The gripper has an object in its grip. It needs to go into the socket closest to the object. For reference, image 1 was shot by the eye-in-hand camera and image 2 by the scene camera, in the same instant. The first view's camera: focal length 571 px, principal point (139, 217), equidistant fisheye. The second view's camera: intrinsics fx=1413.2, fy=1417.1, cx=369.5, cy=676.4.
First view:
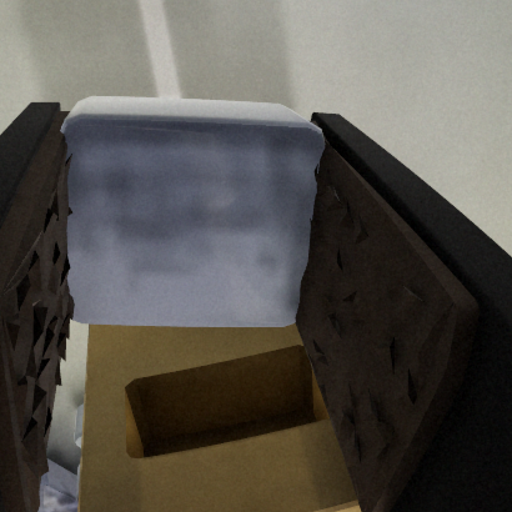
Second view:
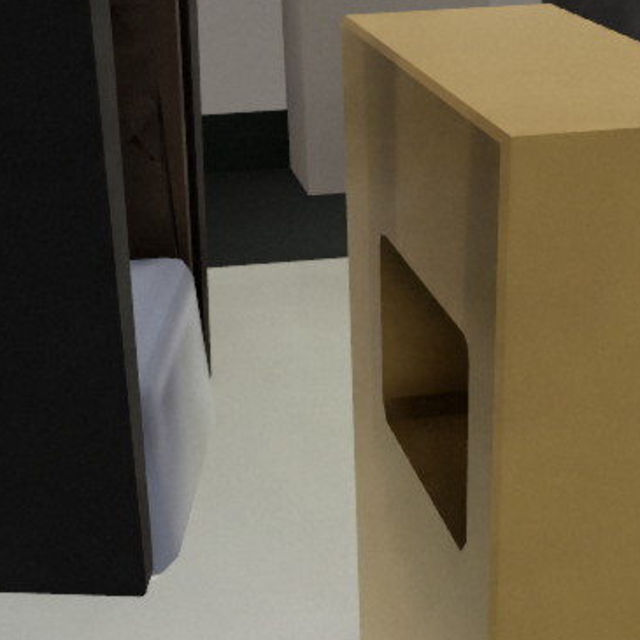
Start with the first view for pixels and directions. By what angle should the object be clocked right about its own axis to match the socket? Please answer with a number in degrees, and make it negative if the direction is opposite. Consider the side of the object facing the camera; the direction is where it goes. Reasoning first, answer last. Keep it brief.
Across its leading end, its midline runs from (71, 297) to (284, 301)
Matched to the socket, that would run from (71, 298) to (284, 299)
So it's rolled about 2° left
=> 2
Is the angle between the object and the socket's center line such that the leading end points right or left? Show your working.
Leading end at (179, 300)
20 mm back along its center line: (188, 163)
If it were straight, that would be at (152, 169)
The difference has a component of 36.3 px right
At about 7.75 px/mm, that's 36.3 / 7.75 = 4.7 mm
Its back end leans asin(4.7 / 20) = 14° that way, so its leading end points left
=> Left
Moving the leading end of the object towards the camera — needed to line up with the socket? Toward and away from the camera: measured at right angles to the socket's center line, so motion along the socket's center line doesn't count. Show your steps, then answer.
The first view: leading end at (179, 300), socket at (225, 398)
The second view: leading end at (186, 408), socket at (419, 383)
Let g be the gap along the axis, d the offset away from the first view's camera, and s the offset to the right in the first view
s ≈ -4.2 mm
In the first view it looks 14.9 mm out along the axis: 0.73 g + 0.68 d + 0.02 s = 14.9
In the second view it looks 0.1 mm across the axis (down is positive): 0.92 d - 0.39 s = 0.1
Solving: g = 22.1 mm, d = -1.7 mm
=> No
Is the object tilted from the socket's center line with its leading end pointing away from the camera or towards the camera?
Towards
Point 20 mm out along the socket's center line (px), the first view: (209, 300)
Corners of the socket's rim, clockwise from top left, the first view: (124, 380), (308, 342), (342, 414), (126, 460)
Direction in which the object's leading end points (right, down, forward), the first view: [-0.03, 0.94, 0.34]
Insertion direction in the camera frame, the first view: [0.20, 0.89, 0.40]
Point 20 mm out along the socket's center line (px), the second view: (205, 404)
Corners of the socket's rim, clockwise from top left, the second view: (379, 227), (469, 341), (466, 561), (382, 415)
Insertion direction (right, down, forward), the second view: [0.98, -0.13, 0.16]
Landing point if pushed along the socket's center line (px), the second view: (430, 383)
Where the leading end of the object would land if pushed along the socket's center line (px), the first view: (202, 409)
